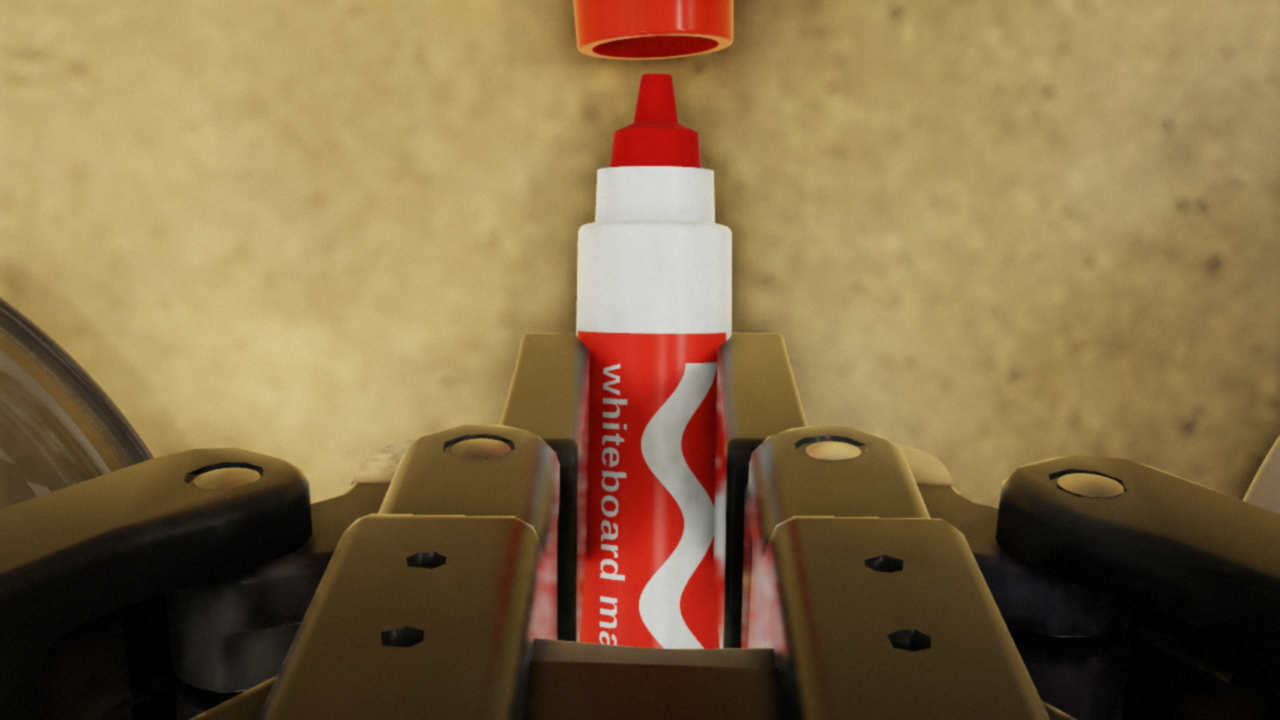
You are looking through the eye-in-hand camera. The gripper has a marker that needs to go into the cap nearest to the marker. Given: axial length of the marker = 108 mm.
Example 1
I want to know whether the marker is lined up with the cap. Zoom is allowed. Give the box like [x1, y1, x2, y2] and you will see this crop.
[500, 0, 1000, 500]
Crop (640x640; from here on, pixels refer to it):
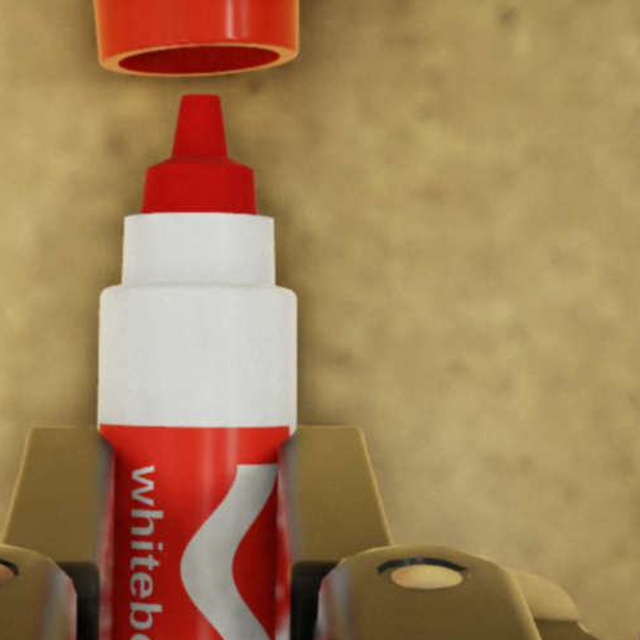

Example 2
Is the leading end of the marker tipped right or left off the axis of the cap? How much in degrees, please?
Right, 3°

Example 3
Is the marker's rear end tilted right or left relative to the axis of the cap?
Left

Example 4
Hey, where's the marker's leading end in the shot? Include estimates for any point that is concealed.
[200, 96]

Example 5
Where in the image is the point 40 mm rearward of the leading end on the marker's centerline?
[195, 579]

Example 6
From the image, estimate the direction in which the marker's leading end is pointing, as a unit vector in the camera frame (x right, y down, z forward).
[0.01, -1.00, -0.05]

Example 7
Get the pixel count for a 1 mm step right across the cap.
12.2

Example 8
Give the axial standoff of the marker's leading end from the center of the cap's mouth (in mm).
2.9 mm

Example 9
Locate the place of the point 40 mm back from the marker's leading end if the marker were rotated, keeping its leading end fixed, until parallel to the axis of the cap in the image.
[222, 579]

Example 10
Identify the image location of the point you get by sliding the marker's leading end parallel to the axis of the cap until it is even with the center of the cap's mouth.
[198, 61]

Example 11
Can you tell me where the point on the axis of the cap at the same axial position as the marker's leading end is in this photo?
[200, 96]
